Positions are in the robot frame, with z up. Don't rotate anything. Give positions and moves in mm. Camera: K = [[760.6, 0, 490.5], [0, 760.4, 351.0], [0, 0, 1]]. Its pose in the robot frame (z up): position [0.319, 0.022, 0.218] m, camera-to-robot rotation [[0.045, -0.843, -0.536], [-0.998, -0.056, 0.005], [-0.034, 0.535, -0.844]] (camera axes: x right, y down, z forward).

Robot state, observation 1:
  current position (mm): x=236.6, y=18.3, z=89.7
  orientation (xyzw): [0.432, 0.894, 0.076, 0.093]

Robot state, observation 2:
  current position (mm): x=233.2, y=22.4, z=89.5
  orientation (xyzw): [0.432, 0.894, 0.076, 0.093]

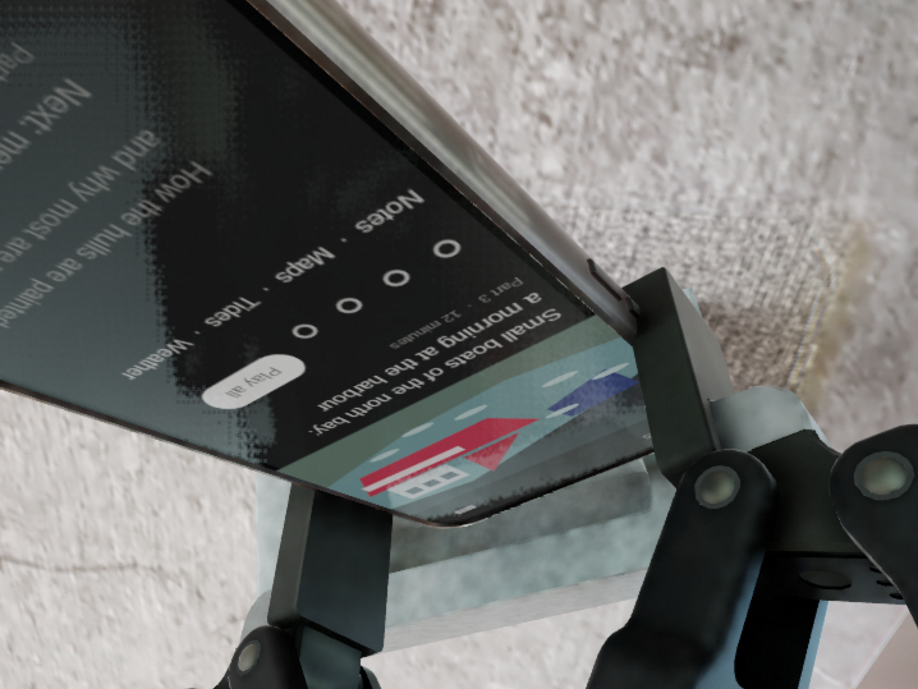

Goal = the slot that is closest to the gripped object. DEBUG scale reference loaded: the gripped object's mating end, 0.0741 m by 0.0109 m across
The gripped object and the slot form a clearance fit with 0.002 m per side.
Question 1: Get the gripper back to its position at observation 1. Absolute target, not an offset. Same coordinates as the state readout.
x=236.6, y=18.3, z=89.7
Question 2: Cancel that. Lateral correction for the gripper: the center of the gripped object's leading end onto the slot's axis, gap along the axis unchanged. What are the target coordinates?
x=221.4, y=44.1, z=93.1
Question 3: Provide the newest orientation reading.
[0.432, 0.894, 0.076, 0.093]
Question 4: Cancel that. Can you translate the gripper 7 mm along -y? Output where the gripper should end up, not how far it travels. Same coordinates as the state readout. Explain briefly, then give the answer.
Now at x=233.2, y=22.4, z=89.5
Move by x=0.0, y=-7.0, z=0.0
x: 233.2 + 0.0 = 233.2
y: 22.4 - 7.0 = 15.4
z: 89.5 + 0.0 = 89.5
Answer: x=233.2, y=15.4, z=89.5
